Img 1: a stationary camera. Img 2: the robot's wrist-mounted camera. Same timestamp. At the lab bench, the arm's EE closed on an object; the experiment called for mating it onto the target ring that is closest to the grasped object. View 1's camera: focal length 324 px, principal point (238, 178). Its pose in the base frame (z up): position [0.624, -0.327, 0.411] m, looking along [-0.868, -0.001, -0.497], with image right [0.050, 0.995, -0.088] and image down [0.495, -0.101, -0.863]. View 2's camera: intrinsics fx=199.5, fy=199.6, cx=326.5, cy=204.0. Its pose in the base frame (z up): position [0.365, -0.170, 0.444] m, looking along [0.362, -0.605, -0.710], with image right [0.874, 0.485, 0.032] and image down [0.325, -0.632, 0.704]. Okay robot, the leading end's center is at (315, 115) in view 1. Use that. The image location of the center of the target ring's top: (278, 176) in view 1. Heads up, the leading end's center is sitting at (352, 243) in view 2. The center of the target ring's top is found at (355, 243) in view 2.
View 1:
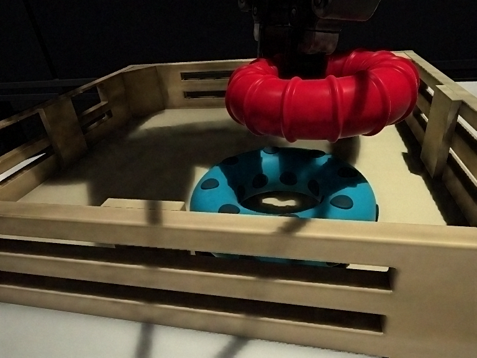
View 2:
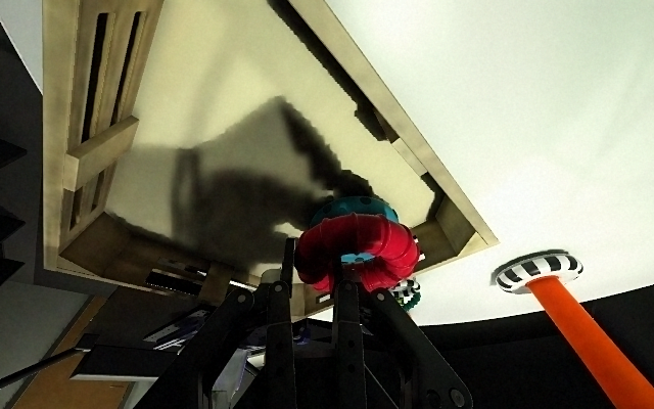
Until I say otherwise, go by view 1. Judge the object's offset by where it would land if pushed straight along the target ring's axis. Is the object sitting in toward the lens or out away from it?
out
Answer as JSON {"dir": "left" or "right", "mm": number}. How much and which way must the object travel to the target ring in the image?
{"dir": "left", "mm": 19.4}
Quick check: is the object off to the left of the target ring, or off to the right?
It's off to the right.
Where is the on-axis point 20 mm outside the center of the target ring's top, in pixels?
(277, 140)
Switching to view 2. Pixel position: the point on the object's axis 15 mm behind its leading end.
(354, 260)
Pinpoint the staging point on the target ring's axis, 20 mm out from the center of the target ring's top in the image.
(358, 261)
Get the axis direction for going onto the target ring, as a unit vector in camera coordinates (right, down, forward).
[-0.03, -0.70, 0.71]
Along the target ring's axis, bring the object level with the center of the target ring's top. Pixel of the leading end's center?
(349, 223)
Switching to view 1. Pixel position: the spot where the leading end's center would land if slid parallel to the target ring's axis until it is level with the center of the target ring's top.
(314, 152)
